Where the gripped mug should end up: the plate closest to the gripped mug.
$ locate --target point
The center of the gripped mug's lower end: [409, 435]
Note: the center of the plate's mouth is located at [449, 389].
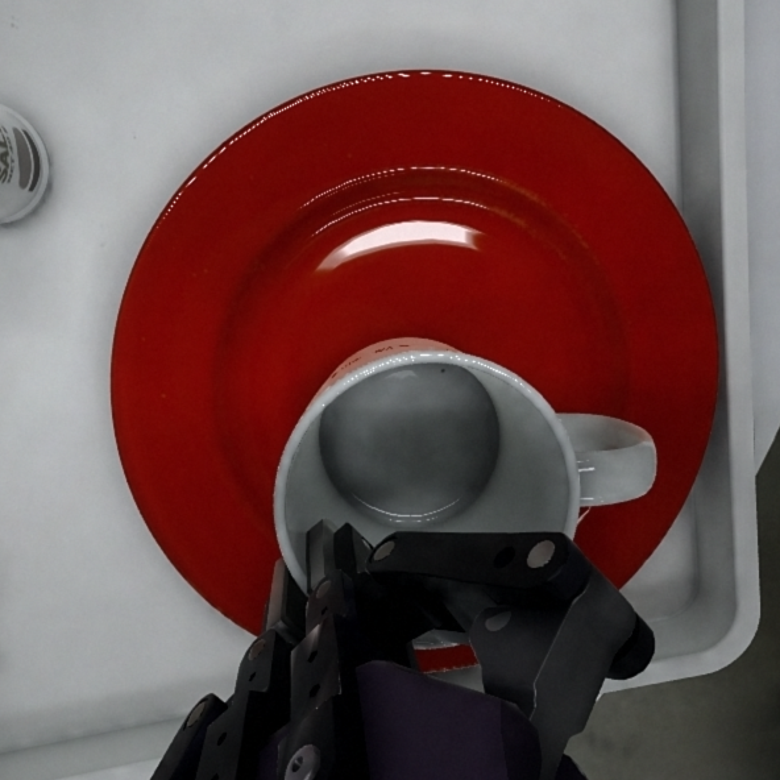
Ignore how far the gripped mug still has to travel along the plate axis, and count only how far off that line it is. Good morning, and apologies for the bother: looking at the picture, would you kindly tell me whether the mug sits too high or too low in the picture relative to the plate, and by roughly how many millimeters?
Too low, by 17.4 mm
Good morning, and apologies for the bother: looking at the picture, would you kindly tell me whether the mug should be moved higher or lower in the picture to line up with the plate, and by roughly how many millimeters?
Higher, by 17.4 mm
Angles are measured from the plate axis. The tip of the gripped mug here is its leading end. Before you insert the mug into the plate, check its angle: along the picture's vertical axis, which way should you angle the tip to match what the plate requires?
Up
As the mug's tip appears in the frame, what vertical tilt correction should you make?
Tip tilted up
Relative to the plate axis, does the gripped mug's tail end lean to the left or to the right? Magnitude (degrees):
5° left
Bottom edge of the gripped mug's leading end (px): [408, 531]
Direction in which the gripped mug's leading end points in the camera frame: [-0.02, -0.10, 0.99]
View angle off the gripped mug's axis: 11°
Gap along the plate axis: 6.7 mm
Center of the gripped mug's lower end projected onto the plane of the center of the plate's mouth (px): [406, 431]
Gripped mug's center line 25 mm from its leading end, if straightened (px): [418, 454]
